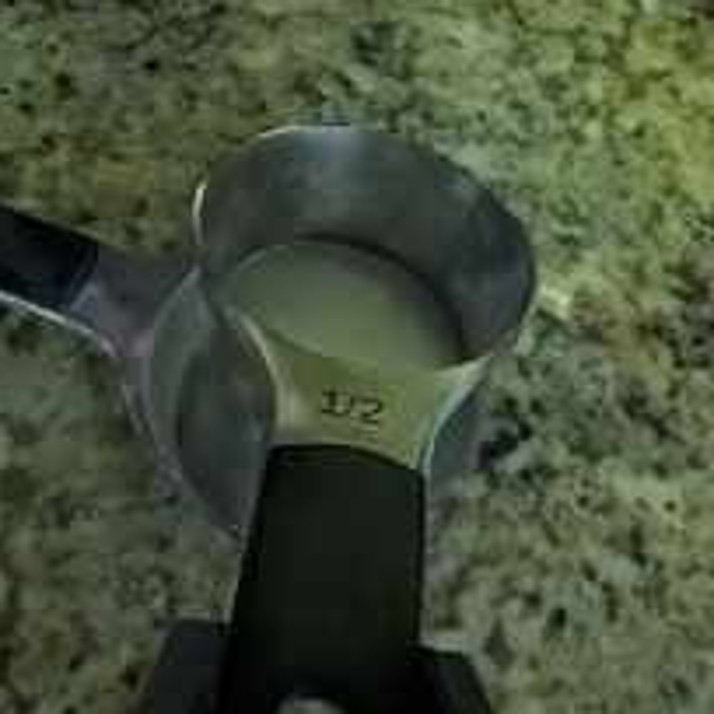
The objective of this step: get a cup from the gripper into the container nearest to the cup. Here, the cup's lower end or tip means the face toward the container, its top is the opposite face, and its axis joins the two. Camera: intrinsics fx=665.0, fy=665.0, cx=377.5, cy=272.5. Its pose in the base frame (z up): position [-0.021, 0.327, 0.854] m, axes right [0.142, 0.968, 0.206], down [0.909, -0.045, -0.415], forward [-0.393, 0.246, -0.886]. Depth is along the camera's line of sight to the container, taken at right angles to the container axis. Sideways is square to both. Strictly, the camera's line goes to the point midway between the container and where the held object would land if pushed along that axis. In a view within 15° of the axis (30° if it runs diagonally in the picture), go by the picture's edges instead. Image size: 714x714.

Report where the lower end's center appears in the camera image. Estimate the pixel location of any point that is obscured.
(339, 332)
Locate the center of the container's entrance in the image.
(322, 371)
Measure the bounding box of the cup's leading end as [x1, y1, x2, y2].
[201, 238, 466, 455]
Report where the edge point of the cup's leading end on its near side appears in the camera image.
(285, 441)
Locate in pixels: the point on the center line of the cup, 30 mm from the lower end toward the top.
(369, 244)
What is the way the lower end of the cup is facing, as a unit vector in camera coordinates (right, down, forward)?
[-0.25, 0.67, 0.70]
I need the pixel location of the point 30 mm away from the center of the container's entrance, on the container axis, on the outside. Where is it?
(341, 330)
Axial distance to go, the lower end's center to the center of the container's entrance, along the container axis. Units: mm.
Unclear at this size: about 0 to 17 mm. A closer look would settle it.
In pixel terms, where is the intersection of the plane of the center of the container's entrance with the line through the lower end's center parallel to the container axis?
(332, 348)
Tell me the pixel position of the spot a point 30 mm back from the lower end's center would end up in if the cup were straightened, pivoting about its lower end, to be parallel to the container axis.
(362, 282)
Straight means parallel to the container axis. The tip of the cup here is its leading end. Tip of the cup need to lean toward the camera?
No
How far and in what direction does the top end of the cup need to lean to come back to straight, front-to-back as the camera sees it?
18° toward the camera
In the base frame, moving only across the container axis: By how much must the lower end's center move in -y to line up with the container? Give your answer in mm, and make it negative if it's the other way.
3.0
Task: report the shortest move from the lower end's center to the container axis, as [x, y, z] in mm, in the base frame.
[5.6, -3.0, 0.0]
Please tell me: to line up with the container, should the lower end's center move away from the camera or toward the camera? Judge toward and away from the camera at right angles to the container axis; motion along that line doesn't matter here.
Toward
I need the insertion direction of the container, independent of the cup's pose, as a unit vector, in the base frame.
[0.00, 0.00, -1.00]
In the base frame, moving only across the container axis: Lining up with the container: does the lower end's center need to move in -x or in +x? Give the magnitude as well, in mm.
+x, 5.6 mm
